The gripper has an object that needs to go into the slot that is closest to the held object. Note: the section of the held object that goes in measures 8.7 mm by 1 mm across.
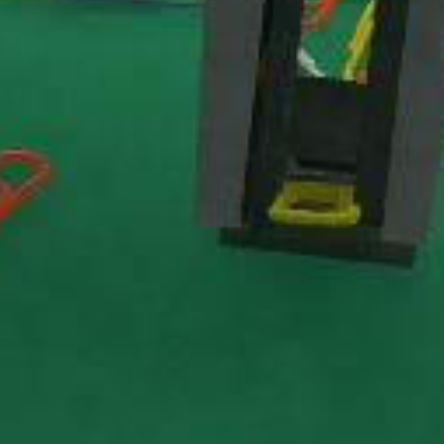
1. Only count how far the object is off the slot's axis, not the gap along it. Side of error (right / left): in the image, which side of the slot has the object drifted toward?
Left

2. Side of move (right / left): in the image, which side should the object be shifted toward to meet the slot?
Right

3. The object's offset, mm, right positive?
-0.8 mm

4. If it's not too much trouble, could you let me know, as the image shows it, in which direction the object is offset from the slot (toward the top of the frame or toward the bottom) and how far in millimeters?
Toward the bottom of the frame, 1.9 mm

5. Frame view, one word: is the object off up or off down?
down
